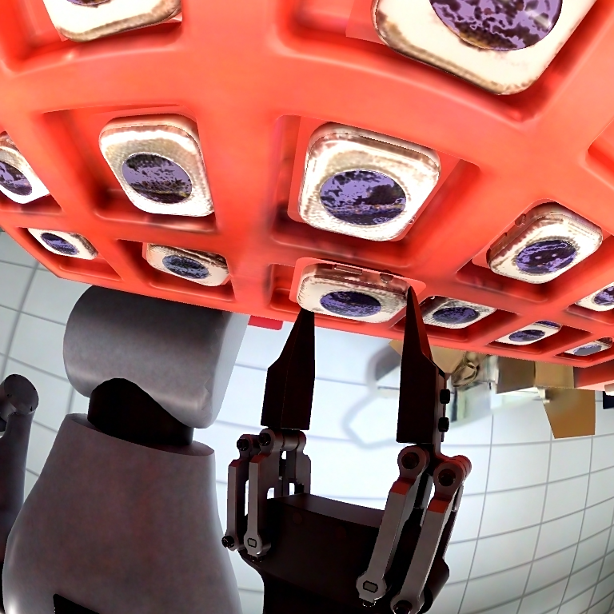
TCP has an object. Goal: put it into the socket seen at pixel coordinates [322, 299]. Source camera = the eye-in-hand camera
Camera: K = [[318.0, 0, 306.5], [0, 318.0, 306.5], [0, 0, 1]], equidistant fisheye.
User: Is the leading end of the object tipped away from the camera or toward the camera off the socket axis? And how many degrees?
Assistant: 2° away
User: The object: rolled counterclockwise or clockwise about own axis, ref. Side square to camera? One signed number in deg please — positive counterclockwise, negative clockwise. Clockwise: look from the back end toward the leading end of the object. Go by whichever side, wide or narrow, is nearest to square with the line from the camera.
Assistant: -12
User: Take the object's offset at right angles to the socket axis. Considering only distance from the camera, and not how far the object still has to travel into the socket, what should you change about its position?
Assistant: Move it farther from the camera
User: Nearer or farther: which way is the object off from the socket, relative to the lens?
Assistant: Nearer
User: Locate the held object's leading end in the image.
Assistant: (352, 284)
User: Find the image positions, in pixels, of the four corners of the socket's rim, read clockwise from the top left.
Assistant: (265, 262), (396, 286), (361, 324), (266, 308)
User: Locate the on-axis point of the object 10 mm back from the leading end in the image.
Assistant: (350, 305)
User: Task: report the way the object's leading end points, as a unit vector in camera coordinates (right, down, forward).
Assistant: [0.15, -0.92, 0.37]
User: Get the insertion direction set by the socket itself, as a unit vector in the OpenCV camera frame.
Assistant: [0.14, -0.93, 0.35]
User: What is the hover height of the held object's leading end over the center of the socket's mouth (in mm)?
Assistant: 1.4
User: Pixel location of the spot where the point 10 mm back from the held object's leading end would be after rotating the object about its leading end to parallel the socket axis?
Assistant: (350, 305)
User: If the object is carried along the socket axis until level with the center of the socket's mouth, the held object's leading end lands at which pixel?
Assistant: (353, 281)
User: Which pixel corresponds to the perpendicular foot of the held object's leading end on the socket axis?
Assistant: (321, 301)
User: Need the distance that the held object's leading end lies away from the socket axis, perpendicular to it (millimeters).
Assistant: 27.4
